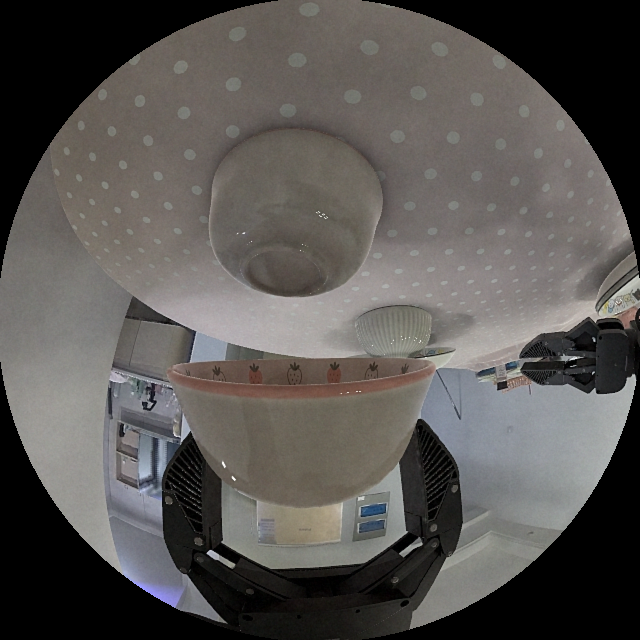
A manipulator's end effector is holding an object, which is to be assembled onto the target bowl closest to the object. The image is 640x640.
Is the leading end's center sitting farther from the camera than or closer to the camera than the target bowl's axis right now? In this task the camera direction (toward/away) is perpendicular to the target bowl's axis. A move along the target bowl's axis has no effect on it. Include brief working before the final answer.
Leading end at [301, 364], target bowl at [282, 275]
Gap along the axis ≈ 48.1 mm
Pushed straight on, it lands at [307, 281]
Its miss has a component of 2.9 px farther from the camera
Scale that way ≈ 0.95 px/mm
Offset = 2.9 / 0.95 = 3.1 mm
Final answer: Farther

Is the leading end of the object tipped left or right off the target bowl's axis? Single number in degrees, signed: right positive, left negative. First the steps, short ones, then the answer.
Leading end at [301, 364]
50 mm back along its center line: [304, 455]
If it were straight, that would be at [295, 464]
The difference has a component of 11.1 px right
At about 2.0 px/mm, that's 11.1 / 2.0 = 5.6 mm
Its back end leans asin(5.6 / 50) = 6° that way, so its leading end points left
Final answer: -6

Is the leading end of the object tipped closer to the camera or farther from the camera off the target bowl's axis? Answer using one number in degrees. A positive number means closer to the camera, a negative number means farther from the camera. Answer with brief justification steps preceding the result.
If it were straight, the object would be seen about 79° from end-on
It's seen about 94° from end-on
Its back end leans 94 - 79 = 15° farther from the camera, so its leading end points closer to the camera
Final answer: 15

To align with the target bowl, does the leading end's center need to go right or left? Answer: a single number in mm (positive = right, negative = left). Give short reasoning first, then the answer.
Leading end at [301, 364], target bowl at [282, 275]
Gap along the axis ≈ 48.1 mm
Pushed straight on, it lands at [307, 281]
Its miss has a component of 25.3 px right
Scale that way ≈ 1.75 px/mm
Offset = 25.3 / 1.75 = 14.5 mm
Final answer: -14.5

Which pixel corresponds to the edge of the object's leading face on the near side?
[327, 385]

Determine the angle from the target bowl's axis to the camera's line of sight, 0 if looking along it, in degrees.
57°

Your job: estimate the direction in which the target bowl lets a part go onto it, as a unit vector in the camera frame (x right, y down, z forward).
[0.04, -0.92, 0.39]

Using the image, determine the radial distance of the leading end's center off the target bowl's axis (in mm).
14.8 mm
